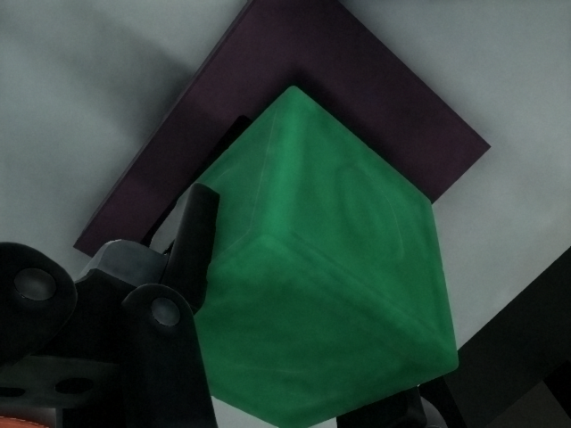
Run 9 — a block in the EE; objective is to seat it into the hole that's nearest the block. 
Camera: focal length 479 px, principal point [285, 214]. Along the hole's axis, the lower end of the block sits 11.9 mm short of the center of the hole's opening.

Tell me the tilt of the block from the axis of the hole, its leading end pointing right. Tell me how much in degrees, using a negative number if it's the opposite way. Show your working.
Leading end at [300, 198]
50 mm back along its center line: [283, 346]
If it were straight, that would be at [327, 303]
The difference has a component of 48.5 px left
At about 4.73 px/mm, that's 48.5 / 4.73 = 10.3 mm
Its rear end leans asin(10.3 / 50) = 12° that way, so its leading end points right
Answer: 12

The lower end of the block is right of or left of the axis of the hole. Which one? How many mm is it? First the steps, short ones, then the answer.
Leading end at [300, 198], hole at [257, 231]
Gap along the axis ≈ 11.9 mm
Pushed straight in, it lands at [296, 182]
Its miss has a component of 45.5 px right
Scale that way ≈ 3.07 px/mm
Offset = 45.5 / 3.07 = 14.8 mm
Answer: right, 14.8 mm

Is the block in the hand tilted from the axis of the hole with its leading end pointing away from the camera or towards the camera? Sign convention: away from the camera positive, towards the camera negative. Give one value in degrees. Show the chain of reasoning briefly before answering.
If it were straight, the block would be seen about 26° from end-on
It's seen about 41° from end-on
Its rear end leans 41 - 26 = 15° away from the camera, so its leading end points towards the camera
Answer: -15

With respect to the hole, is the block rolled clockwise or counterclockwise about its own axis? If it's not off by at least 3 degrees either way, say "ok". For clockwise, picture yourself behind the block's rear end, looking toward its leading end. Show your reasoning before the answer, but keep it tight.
Across its leading end, its midline runs from [228, 145] to [362, 244]
Matched to the hole, that would run from [227, 146] to [364, 243]
So it's rolled about 1° clockwise
Answer: ok

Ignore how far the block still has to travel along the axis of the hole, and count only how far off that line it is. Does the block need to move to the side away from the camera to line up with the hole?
Yes

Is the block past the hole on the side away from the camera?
No

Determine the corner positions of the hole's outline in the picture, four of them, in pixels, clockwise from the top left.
[241, 112], [378, 216], [270, 326], [135, 247]

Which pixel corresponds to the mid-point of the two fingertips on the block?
[280, 259]

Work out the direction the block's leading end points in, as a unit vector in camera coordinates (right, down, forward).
[0.10, -0.67, 0.73]

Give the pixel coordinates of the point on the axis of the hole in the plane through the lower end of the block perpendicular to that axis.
[258, 250]
